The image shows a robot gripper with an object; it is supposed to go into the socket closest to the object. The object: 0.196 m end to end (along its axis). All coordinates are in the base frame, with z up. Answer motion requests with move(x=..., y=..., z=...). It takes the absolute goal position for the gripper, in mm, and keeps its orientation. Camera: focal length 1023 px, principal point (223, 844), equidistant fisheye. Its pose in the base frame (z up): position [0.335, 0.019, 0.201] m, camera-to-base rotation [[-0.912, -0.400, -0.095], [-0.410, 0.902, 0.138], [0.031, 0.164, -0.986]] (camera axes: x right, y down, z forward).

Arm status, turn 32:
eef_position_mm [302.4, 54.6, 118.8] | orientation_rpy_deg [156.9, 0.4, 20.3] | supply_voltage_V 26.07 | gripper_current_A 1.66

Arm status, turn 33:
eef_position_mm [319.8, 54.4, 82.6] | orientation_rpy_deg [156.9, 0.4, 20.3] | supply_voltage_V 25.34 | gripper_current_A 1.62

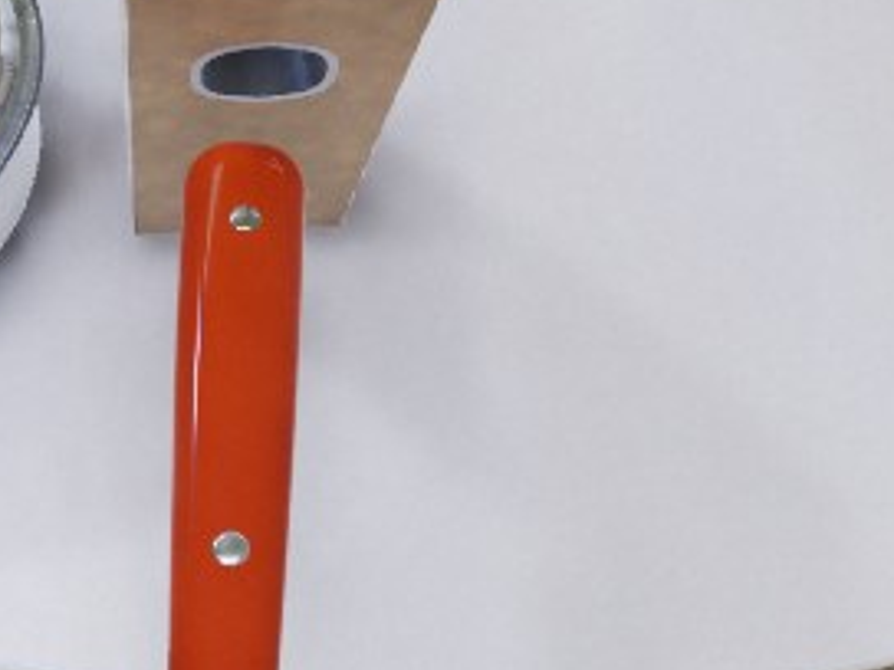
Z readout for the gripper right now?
82.6 mm

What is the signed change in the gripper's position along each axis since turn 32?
[17.4, -0.2, -36.2]

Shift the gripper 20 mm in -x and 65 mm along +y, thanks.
move(x=299.8, y=119.4, z=82.6)

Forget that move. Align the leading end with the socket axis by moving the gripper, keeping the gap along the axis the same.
move(x=316.6, y=52.6, z=87.3)
